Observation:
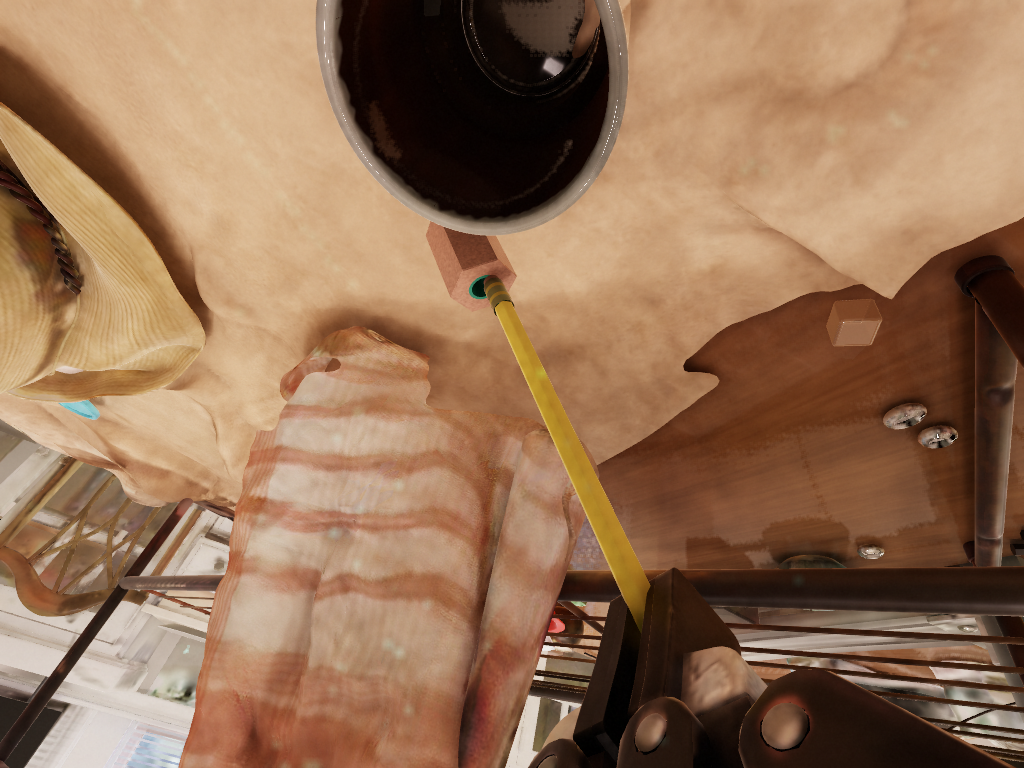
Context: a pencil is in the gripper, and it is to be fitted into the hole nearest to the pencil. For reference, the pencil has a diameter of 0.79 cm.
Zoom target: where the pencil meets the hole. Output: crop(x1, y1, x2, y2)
crop(430, 250, 530, 350)
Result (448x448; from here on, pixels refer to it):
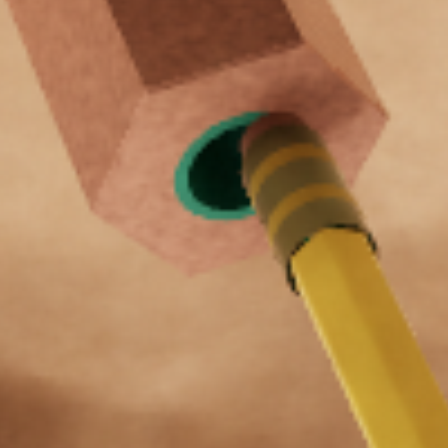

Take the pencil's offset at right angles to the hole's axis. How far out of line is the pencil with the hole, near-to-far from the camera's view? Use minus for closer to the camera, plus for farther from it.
-3 mm

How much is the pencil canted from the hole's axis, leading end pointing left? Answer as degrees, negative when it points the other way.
-0.4

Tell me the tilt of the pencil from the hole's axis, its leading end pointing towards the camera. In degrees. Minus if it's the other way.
-9.4

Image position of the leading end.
[272, 136]

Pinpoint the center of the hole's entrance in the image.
[243, 167]

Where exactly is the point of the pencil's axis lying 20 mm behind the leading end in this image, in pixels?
[340, 281]

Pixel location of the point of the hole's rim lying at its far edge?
[260, 202]

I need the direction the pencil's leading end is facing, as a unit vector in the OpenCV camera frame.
[-0.30, -0.72, 0.63]

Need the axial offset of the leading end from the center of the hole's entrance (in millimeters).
1

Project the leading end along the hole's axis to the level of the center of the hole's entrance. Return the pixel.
[267, 126]
